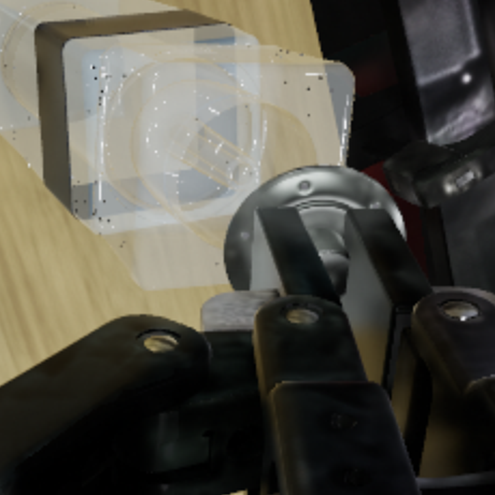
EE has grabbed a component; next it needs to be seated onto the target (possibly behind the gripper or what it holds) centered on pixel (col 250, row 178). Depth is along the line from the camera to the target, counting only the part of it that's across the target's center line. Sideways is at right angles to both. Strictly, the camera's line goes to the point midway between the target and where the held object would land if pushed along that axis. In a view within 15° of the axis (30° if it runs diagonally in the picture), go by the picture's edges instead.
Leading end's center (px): (315, 248)
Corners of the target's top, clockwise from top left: (149, 64), (359, 66), (336, 276), (134, 294)
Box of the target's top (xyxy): [134, 64, 359, 294]
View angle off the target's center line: 30°
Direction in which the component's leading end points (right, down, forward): [0.00, -0.32, 0.95]
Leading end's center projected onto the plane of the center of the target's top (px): (232, 192)

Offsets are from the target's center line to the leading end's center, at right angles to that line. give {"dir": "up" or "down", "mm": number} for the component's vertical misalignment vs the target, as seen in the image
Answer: {"dir": "down", "mm": 4.2}

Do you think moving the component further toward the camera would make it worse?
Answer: Yes

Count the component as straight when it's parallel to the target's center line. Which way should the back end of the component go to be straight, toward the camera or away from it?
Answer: Away from the camera, by 11°.
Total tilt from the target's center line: 21°
